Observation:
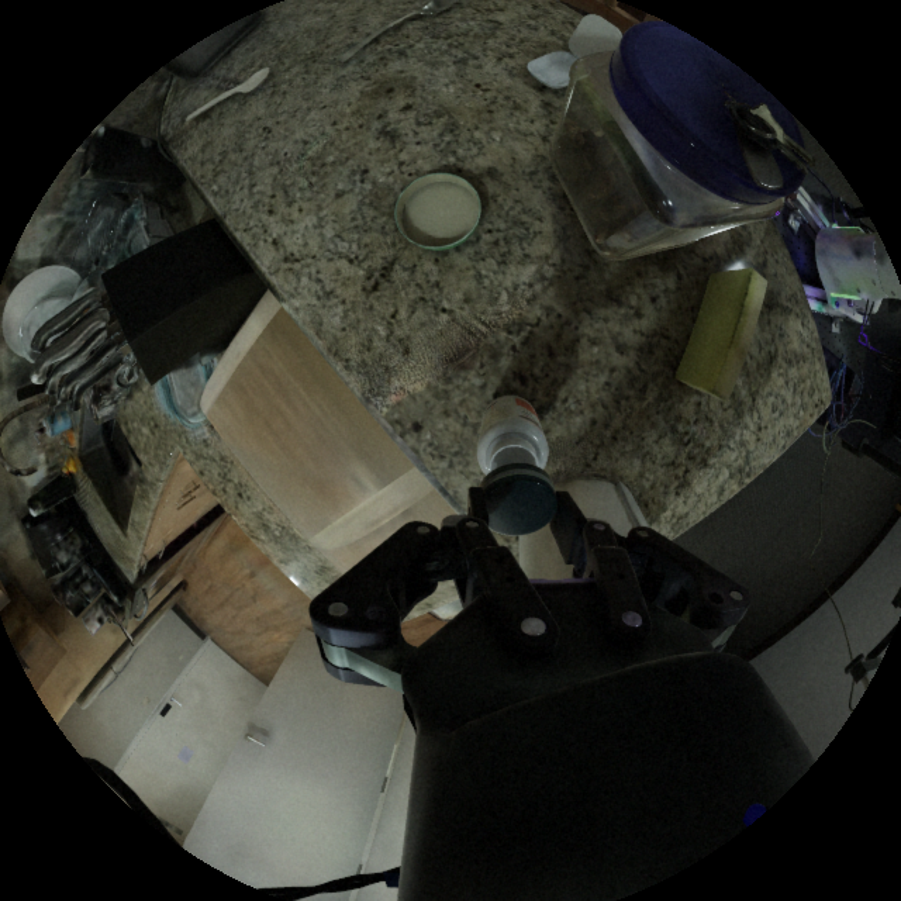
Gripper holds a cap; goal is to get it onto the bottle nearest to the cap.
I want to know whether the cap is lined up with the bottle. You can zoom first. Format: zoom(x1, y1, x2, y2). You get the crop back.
zoom(440, 410, 590, 560)
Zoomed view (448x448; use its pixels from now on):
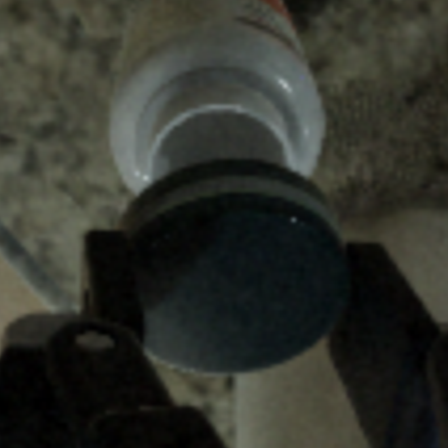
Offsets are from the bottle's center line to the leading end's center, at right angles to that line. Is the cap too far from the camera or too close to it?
Too close to the camera, by 3.2 mm.
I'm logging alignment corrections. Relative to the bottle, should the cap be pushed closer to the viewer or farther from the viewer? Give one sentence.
It should be pushed farther from the viewer.
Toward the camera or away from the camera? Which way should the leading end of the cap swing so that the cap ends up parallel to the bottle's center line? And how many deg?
14 degrees away
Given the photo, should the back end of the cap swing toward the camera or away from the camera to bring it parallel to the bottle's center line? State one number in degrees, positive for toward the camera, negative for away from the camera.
14
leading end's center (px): (227, 247)
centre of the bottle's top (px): (220, 173)
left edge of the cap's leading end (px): (112, 258)
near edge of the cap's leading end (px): (220, 156)
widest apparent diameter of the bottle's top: 150 px
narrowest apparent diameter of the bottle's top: 135 px
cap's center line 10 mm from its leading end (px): (231, 287)
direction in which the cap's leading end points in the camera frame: [0.08, -0.57, 0.82]
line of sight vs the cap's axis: 43 degrees
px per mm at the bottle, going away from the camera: 4.3
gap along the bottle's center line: 38.1 mm
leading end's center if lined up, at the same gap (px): (227, 263)
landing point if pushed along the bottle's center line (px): (220, 160)
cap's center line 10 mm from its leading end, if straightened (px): (229, 276)
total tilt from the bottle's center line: 14 degrees
